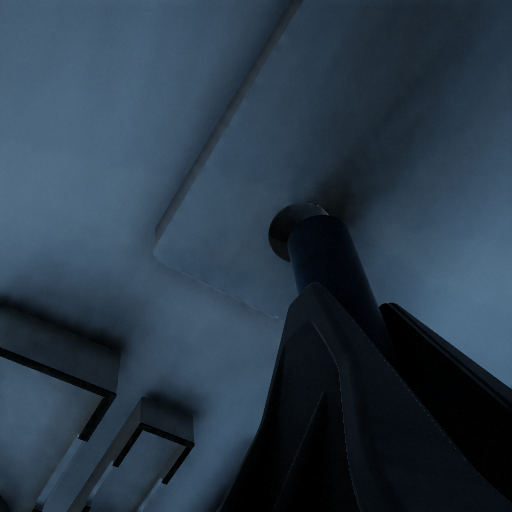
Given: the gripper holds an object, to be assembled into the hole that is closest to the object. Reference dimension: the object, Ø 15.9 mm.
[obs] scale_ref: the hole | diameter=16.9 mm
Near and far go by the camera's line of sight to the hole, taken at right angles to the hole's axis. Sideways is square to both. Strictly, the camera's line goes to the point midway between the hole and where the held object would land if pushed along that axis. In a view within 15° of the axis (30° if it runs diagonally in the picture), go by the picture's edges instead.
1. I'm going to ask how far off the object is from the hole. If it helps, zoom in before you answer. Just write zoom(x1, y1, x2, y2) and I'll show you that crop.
zoom(260, 140, 410, 290)
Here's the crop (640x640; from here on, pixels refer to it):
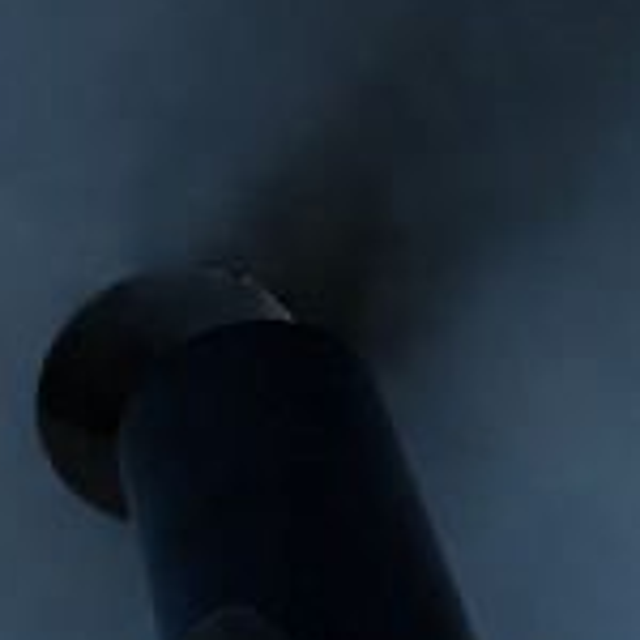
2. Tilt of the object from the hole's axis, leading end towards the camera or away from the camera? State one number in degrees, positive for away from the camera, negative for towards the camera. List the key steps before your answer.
If it were straight, the object would be seen about 27° from end-on
It's seen about 35° from end-on
Its rear end leans 35 - 27 = 8° away from the camera, so its leading end points towards the camera
=> -8
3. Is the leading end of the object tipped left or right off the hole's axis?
right
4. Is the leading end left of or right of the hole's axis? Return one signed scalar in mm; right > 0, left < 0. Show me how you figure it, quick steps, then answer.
Leading end at [250, 431], hole at [175, 398]
Gap along the axis ≈ 8.2 mm
Pushed straight in, it lands at [220, 378]
Its miss has a component of 49.7 px right
Scale that way ≈ 16.3 px/mm
Offset = 49.7 / 16.3 = 3.0 mm
=> 3.0
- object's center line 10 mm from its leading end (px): [280, 529]
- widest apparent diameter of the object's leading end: 272 px
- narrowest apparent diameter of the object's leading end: 221 px
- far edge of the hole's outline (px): [233, 506]
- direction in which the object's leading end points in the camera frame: [-0.08, -0.56, 0.82]
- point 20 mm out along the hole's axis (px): [247, 540]
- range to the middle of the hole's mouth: 16.2 cm
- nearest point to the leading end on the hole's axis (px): [202, 452]
